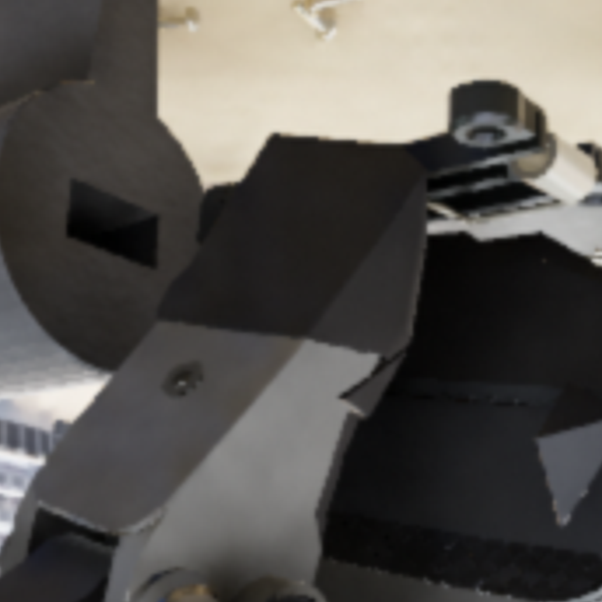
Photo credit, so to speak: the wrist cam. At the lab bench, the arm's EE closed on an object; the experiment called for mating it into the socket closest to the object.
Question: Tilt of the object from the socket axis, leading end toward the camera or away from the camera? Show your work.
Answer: If it were straight, the object would be seen about 51° from end-on
It's seen about 47° from end-on
Its back end leans 51 - 47 = 4° toward the camera, so its leading end points away from the camera
Answer: Away
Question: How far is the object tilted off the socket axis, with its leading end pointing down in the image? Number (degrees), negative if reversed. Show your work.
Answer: Leading end at (238, 231)
30 mm back along its center line: (432, 193)
If it were straight, that would be at (434, 169)
The difference has a component of 21.9 px down in the image
At about 8.78 px/mm, that's 21.9 / 8.78 = 2.5 mm
Its back end leans asin(2.5 / 30) = 5° that way, so its leading end points up in the image
Answer: -5
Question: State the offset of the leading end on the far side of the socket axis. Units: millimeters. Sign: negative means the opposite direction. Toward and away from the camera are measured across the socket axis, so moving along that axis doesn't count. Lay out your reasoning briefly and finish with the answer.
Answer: Leading end at (238, 231), socket at (114, 225)
Gap along the axis ≈ 18.7 mm
Pushed straight in, it lands at (138, 260)
Its miss has a component of 11.8 px away from the camera
Scale that way ≈ 5.08 px/mm
Offset = 11.8 / 5.08 = 2.3 mm
Answer: 2.3
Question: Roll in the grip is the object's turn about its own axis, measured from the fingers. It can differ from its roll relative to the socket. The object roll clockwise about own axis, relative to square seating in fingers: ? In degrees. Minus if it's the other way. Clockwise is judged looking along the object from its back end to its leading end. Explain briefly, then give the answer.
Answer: Across its leading end, its midline runs from (235, 256) to (240, 206)
Square in the fingers, that would run from (233, 255) to (242, 207)
So it's rolled about 7° counterclockwise
Answer: -7
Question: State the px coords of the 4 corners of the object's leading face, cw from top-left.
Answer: (199, 189), (278, 221), (274, 270), (194, 241)
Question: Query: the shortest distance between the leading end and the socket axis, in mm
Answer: 6.1 mm
